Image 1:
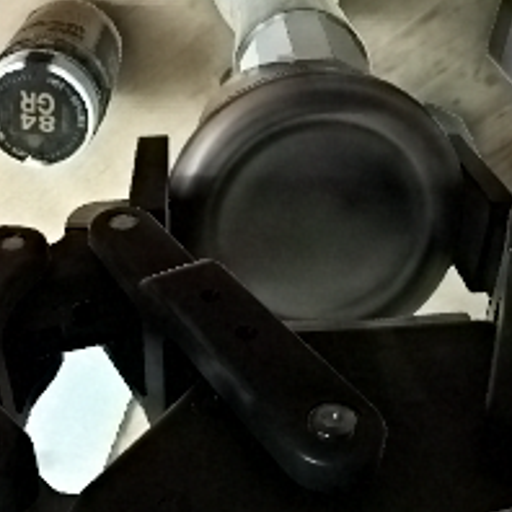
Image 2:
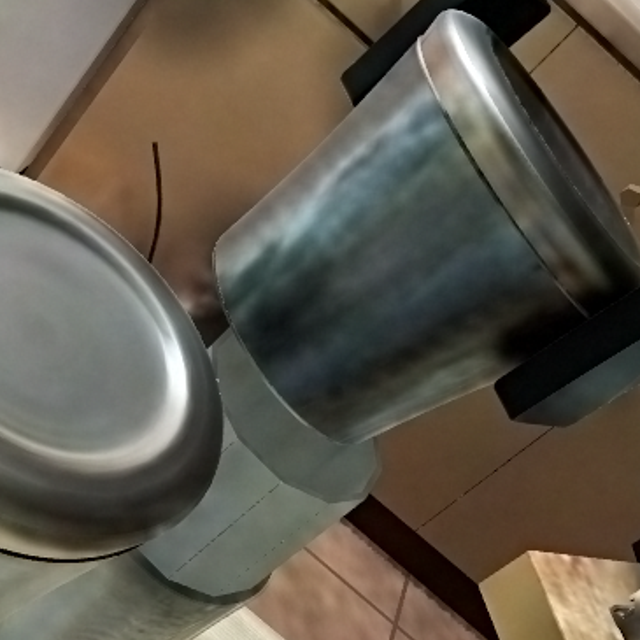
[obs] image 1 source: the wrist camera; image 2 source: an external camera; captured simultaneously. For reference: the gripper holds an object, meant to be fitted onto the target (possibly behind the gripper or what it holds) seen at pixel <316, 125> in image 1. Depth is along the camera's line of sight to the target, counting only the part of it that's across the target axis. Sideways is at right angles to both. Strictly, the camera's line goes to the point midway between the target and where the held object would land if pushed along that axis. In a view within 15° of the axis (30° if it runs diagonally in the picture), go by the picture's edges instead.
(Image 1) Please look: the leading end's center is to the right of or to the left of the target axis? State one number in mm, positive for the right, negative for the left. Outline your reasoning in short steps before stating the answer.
Leading end at (279, 145), target at (316, 125)
Gap along the axis ≈ 8.2 mm
Pushed straight on, it lands at (277, 132)
Its miss has a component of 39.3 px to the left
Scale that way ≈ 3.4 px/mm
Offset = 39.3 / 3.4 = 11.6 mm
So: -11.6

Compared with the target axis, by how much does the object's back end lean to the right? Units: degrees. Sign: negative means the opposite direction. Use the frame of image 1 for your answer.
6

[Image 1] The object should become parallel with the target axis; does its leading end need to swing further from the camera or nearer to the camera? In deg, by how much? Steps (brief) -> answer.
Leading end at (279, 145)
50 mm back along its center line: (312, 210)
If it were straight, that would be at (296, 254)
The difference has a component of 36.4 px nearer to the camera
At about 3.64 px/mm, that's 36.4 / 3.64 = 10.0 mm
Its back end leans asin(10.0 / 50) = 12° that way, so its leading end points further from the camera
So: nearer, 12°
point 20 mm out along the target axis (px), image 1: (325, 159)
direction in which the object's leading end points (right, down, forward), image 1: [-0.01, -0.32, 0.95]
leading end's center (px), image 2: (293, 336)
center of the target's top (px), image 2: (298, 408)
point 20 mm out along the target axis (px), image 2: (365, 348)
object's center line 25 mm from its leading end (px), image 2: (398, 267)
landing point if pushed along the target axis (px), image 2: (267, 361)

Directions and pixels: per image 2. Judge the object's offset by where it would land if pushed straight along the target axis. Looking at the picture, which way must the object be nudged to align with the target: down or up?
Down

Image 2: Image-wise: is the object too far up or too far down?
Too far up
